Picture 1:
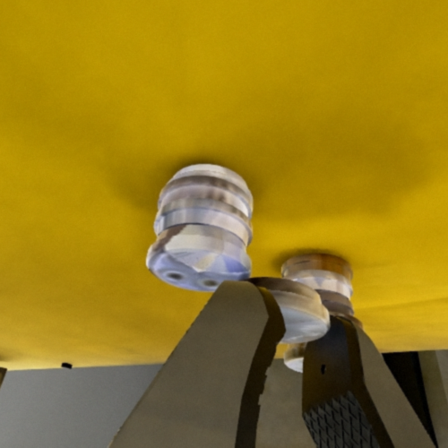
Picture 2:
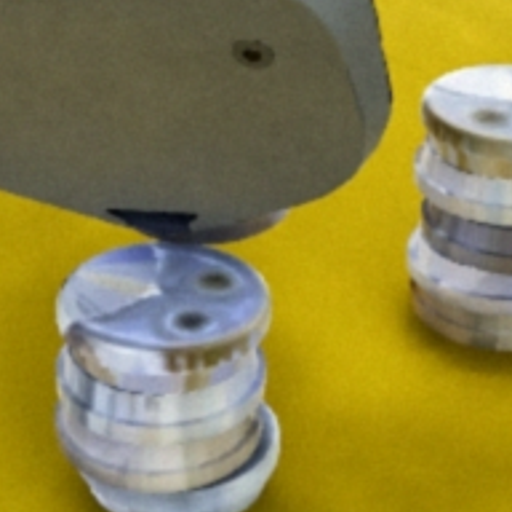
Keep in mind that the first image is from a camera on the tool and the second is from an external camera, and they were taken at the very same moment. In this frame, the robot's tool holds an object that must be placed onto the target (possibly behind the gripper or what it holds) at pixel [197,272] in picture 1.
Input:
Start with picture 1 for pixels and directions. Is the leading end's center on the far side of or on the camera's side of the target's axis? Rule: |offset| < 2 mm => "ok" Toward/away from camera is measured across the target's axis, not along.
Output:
far side

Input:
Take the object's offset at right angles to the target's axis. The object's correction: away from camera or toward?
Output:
Toward the camera.

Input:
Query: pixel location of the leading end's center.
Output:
(271, 298)

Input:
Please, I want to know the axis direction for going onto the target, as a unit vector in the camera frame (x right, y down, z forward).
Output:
[0.11, -0.74, 0.66]

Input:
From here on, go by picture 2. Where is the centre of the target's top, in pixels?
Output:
(163, 292)

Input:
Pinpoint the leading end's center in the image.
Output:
(204, 199)

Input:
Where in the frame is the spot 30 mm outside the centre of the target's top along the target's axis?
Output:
(157, 65)

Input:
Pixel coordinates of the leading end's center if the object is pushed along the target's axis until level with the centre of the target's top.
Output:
(204, 217)

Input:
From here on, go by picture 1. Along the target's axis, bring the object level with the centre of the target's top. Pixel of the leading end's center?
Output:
(271, 287)

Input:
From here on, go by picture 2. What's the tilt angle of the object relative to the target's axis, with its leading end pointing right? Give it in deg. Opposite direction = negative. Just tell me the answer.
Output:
1

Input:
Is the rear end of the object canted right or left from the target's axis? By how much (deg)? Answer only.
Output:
1 degree left

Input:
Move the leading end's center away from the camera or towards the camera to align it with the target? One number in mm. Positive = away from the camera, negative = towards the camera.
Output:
-18

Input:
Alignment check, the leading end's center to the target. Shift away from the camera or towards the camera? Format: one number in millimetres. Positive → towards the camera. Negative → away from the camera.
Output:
18
